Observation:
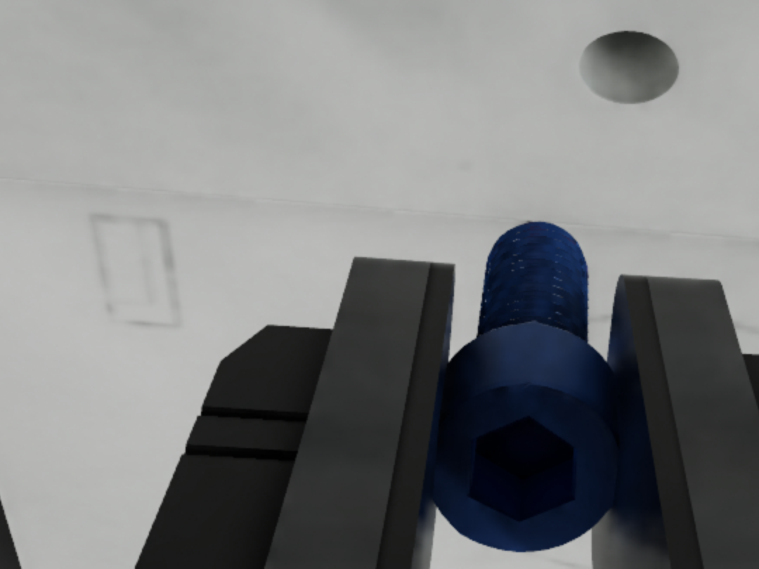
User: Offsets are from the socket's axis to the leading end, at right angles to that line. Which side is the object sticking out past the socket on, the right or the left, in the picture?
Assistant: left
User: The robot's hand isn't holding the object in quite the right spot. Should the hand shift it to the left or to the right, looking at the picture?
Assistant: It should shift it to the right.
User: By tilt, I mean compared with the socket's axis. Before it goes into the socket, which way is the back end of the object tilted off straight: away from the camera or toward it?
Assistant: The back end is tilted 24° toward the camera.
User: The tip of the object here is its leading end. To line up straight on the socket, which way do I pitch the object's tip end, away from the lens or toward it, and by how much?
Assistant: Toward the lens, 24°
